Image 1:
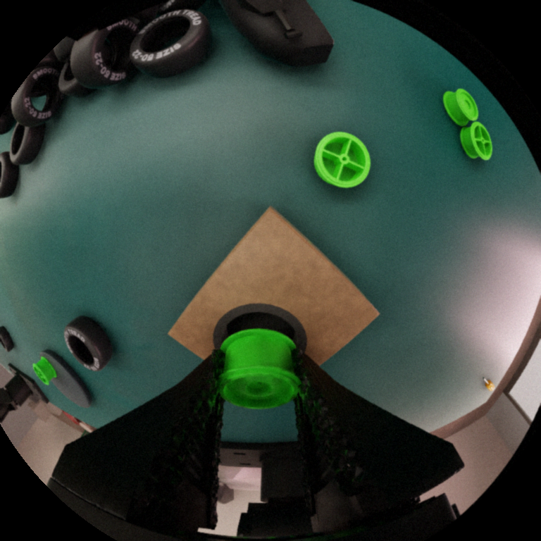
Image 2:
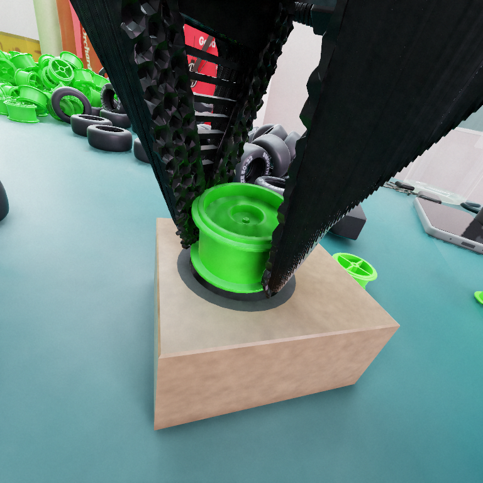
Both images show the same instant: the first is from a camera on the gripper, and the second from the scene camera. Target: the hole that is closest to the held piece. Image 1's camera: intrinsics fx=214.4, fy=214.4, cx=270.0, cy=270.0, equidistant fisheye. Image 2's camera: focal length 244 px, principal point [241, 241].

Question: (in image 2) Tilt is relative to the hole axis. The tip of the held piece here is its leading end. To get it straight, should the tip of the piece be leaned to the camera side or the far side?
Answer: Lean it 11° to the camera side.
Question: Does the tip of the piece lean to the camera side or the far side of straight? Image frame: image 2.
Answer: It leans to the far side, by 11°.
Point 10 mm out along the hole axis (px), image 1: [258, 358]
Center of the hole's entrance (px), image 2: [238, 266]
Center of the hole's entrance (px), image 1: [259, 344]
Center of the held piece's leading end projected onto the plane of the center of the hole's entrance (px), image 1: [258, 346]
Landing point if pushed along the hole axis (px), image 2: [236, 266]
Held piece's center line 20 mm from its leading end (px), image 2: [247, 212]
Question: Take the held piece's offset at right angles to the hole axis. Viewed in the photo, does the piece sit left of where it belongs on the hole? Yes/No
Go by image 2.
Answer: Yes
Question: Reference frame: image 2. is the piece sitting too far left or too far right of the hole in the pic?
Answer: too far left
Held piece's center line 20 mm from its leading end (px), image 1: [258, 390]
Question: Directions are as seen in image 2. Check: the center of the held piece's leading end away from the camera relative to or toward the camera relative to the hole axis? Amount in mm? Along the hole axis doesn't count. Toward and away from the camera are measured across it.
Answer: Toward, 0.7 mm
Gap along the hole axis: 4.5 mm
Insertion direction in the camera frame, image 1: [0.01, -0.32, 0.95]
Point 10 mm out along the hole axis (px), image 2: [243, 243]
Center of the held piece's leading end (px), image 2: [238, 257]
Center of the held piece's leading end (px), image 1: [258, 352]
